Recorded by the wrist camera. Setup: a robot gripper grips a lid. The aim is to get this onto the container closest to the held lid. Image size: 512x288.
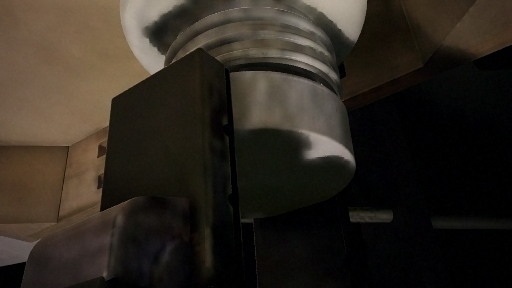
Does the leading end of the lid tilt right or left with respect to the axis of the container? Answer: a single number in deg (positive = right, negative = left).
1

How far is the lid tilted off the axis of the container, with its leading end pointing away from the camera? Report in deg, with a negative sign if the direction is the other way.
-1

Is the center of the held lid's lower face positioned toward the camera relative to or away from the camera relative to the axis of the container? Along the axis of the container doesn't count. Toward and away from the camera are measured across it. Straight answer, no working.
Away

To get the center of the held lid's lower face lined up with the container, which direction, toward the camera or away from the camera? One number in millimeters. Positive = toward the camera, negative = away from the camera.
2
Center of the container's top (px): [255, 117]
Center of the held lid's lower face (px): [248, 132]
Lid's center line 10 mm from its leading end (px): [252, 177]
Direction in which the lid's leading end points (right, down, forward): [-0.07, -0.87, 0.49]
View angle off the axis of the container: 56°
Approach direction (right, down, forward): [-0.08, -0.86, 0.51]
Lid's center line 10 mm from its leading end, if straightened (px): [252, 176]
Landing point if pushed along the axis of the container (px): [248, 123]
